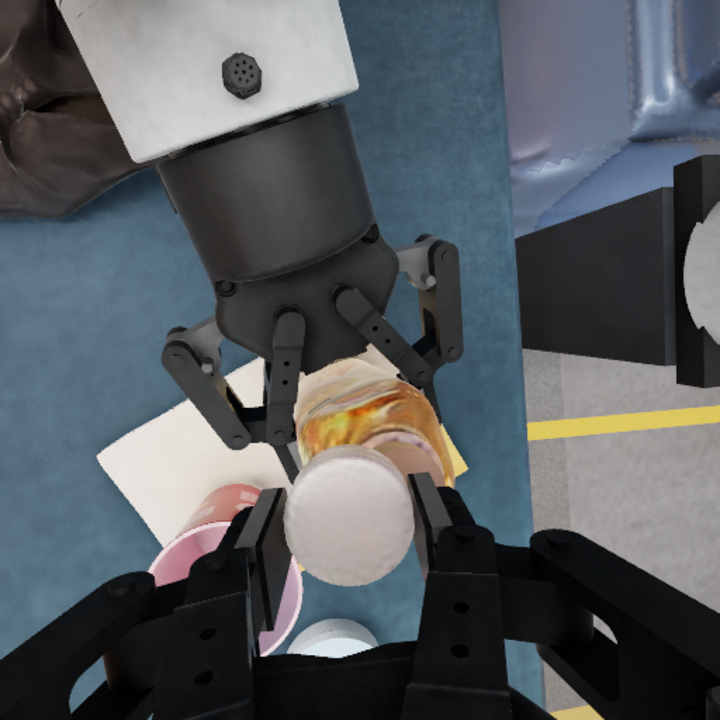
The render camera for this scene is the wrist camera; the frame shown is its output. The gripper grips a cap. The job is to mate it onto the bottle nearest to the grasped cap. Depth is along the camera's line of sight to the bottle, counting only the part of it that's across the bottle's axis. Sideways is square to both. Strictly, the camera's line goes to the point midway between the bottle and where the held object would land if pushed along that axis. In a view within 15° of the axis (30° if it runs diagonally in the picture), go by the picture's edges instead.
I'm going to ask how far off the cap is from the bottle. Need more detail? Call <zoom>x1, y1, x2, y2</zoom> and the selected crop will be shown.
<zoom>170, 360, 510, 700</zoom>
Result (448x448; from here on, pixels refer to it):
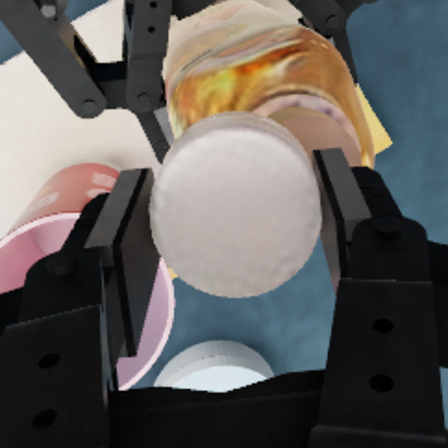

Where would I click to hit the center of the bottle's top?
[305, 177]

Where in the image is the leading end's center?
[236, 187]

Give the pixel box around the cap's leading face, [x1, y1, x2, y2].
[158, 110, 314, 264]

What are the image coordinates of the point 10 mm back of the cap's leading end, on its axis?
[236, 203]

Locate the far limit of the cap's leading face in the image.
[270, 256]

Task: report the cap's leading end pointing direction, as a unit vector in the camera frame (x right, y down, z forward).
[-0.01, -0.06, 1.00]

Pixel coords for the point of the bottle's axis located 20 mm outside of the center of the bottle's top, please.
[326, 208]

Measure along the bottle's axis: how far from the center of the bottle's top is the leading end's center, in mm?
5.5 mm

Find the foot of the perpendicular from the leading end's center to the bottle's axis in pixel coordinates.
[310, 185]

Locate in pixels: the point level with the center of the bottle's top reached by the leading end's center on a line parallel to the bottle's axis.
[233, 179]

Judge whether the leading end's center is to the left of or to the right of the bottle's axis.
Left

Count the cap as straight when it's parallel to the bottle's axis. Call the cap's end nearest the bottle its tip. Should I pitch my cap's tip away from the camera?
No.

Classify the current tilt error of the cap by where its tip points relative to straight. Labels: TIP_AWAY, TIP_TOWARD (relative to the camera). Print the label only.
TIP_AWAY

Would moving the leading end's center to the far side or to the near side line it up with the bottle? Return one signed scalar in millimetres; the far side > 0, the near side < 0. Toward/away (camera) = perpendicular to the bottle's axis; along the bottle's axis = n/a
+8.6

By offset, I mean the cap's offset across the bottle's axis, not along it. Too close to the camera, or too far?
Too close.

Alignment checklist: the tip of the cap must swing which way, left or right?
left
